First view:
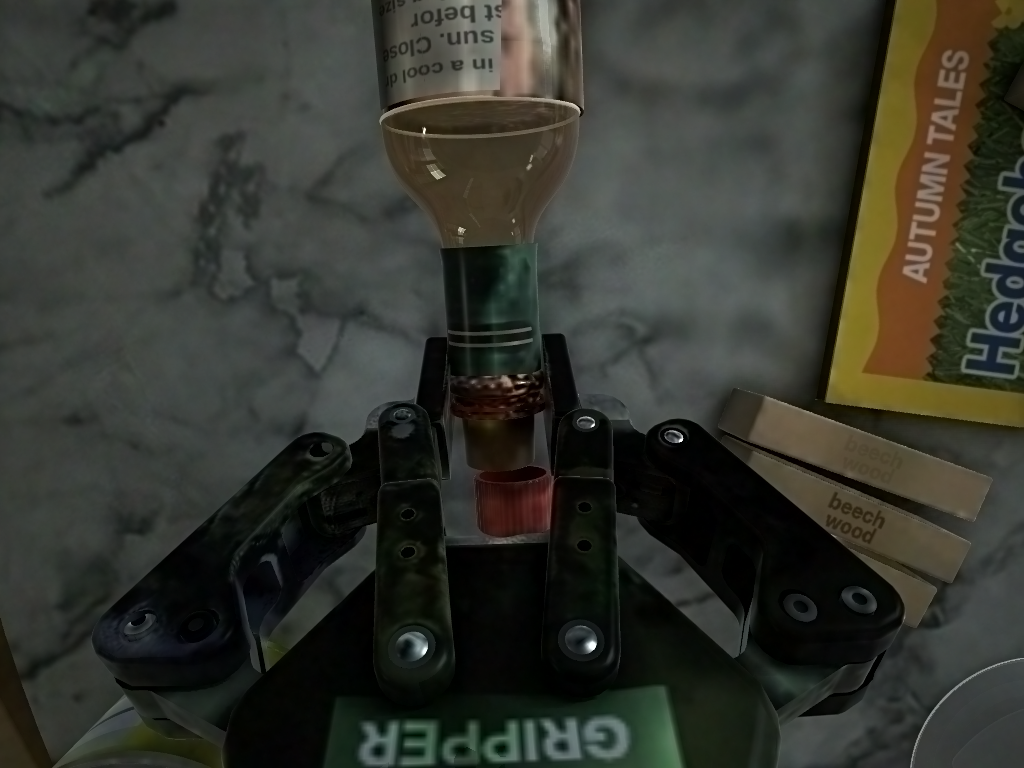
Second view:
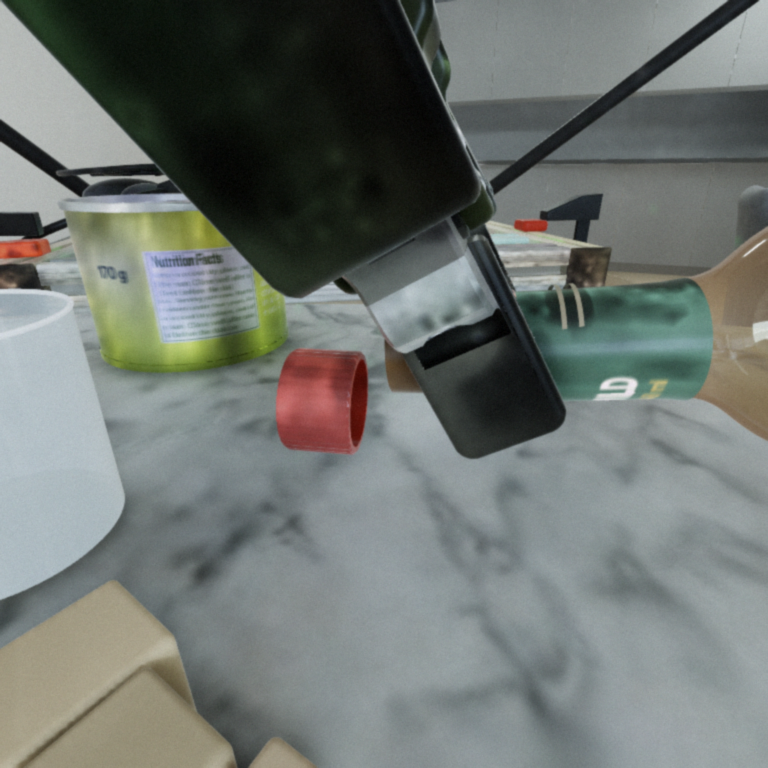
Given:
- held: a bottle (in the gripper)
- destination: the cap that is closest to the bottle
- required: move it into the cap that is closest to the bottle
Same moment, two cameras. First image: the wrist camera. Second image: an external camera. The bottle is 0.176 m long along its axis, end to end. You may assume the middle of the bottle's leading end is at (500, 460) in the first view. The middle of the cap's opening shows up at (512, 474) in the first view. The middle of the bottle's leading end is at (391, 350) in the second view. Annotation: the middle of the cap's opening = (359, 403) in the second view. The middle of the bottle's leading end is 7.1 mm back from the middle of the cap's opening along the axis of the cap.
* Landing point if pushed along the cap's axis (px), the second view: (360, 348)
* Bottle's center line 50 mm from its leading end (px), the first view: (490, 279)
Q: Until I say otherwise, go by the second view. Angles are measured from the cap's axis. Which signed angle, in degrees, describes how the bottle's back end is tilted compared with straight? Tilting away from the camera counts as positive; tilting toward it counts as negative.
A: -3°
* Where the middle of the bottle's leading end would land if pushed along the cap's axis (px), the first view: (501, 485)
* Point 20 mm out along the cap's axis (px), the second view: (446, 408)
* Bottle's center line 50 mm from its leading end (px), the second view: (633, 340)
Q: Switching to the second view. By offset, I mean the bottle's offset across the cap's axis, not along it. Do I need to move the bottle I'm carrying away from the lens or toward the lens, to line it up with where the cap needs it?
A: I need to move it away from the lens.
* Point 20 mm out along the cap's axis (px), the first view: (508, 407)
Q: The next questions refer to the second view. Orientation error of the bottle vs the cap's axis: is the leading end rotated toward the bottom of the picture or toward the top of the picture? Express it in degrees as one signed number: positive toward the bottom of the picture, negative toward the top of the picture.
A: 5
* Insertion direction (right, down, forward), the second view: [-0.99, -0.06, 0.14]
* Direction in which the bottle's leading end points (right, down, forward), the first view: [0.05, 0.98, 0.21]
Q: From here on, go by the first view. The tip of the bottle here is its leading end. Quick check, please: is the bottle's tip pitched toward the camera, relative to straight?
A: No
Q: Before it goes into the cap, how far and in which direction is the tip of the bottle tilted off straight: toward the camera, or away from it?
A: 6° away from the camera
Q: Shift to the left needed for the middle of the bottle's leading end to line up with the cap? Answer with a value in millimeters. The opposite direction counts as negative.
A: -3.3
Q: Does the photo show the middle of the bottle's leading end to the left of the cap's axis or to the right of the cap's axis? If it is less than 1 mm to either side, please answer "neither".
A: Left
